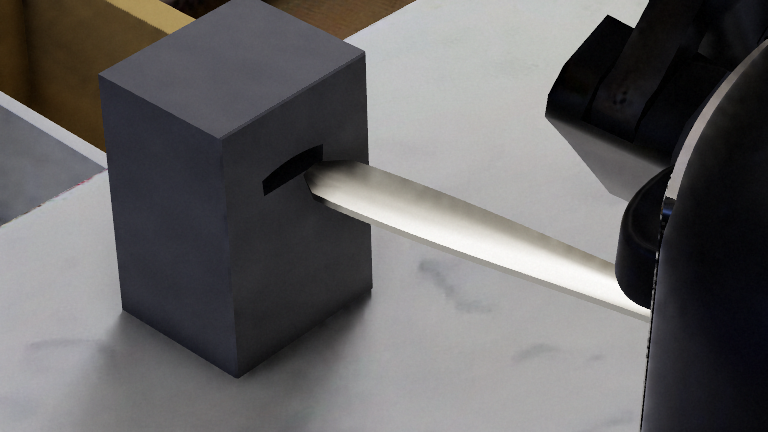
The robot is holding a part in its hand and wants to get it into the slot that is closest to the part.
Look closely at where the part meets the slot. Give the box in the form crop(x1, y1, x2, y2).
crop(190, 0, 590, 400)
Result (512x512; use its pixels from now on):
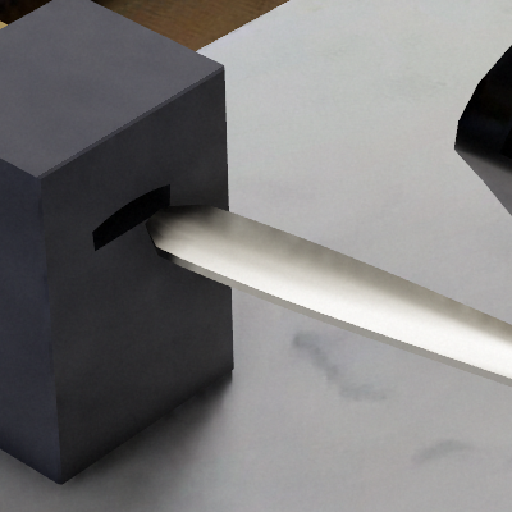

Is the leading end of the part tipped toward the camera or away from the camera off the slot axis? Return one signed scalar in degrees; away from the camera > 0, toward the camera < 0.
-7

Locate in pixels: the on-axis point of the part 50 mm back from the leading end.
(386, 306)

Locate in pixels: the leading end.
(154, 217)

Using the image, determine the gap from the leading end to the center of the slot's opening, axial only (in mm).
3.6 mm

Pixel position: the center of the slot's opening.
(132, 214)

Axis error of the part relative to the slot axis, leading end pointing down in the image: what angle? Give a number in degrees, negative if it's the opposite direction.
6

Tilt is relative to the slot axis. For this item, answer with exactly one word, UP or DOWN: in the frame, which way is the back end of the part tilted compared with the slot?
UP

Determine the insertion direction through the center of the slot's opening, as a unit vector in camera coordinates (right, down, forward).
[-0.73, -0.39, 0.56]

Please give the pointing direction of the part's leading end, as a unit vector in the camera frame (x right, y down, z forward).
[-0.83, -0.32, 0.45]

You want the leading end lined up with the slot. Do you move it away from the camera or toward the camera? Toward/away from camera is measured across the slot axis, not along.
Toward

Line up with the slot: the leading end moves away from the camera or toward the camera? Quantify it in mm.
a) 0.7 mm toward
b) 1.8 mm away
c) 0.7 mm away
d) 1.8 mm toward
d

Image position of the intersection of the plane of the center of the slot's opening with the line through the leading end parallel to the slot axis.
(141, 210)
